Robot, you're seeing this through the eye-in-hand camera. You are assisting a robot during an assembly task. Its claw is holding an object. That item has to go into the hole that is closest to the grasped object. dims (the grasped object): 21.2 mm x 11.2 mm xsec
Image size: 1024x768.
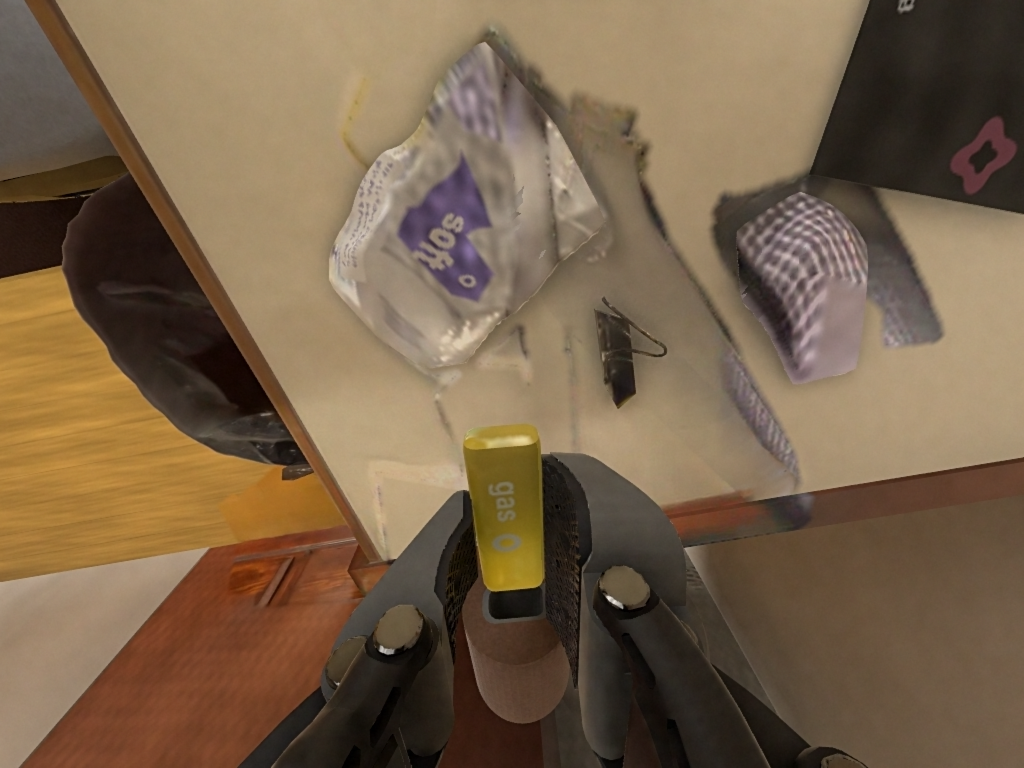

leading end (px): [514, 577]
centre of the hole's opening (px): [516, 601]
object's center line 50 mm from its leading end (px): [503, 465]
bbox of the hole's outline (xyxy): [488, 584, 544, 619]
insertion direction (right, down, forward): [0.06, 0.89, 0.45]
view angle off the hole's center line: 30°
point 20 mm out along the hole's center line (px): [513, 569]
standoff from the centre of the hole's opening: 25.6 mm
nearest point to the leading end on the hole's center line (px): [512, 559]
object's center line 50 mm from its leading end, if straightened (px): [503, 466]
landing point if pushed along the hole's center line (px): [518, 618]

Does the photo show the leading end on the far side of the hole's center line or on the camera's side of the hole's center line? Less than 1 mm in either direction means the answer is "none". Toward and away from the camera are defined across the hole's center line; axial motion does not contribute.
camera's side

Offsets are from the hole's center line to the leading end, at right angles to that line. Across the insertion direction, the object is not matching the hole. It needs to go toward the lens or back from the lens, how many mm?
Back from the lens, 6.6 mm.

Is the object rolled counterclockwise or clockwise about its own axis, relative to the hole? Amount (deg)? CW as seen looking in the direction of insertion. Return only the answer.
0°

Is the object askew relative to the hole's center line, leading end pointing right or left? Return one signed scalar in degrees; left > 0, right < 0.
0

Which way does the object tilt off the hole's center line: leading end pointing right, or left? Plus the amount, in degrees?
0°

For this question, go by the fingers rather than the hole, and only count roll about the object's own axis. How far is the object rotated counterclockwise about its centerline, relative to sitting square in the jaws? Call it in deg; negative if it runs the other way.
0

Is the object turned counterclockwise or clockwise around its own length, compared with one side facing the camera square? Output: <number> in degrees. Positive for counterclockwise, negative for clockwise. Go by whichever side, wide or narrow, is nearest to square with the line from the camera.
-1
